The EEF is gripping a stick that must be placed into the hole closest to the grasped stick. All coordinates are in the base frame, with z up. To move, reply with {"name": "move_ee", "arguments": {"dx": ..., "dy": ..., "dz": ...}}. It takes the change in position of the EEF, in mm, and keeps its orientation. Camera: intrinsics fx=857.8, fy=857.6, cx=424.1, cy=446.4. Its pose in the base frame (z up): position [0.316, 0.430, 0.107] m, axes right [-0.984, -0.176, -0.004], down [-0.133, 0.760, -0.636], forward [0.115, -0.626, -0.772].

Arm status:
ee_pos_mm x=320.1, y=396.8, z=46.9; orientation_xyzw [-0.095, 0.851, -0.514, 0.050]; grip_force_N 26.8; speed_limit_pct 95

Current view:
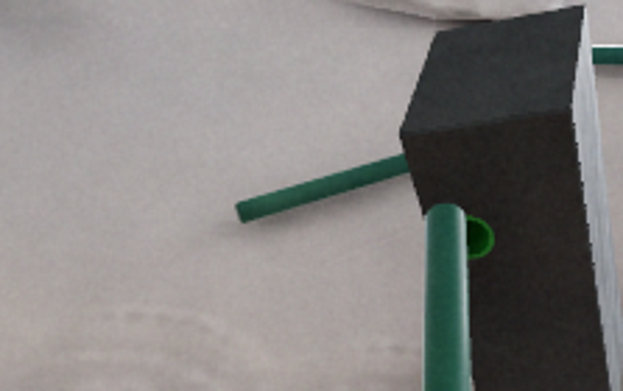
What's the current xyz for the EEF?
x=320.1, y=396.8, z=46.9
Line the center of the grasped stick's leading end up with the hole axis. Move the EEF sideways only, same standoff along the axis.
{"name": "move_ee", "arguments": {"dx": -1.5, "dy": 0.0, "dz": -12.6}}
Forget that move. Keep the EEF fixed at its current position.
{"name": "move_ee", "arguments": {"dx": 0.0, "dy": 0.0, "dz": 0.0}}
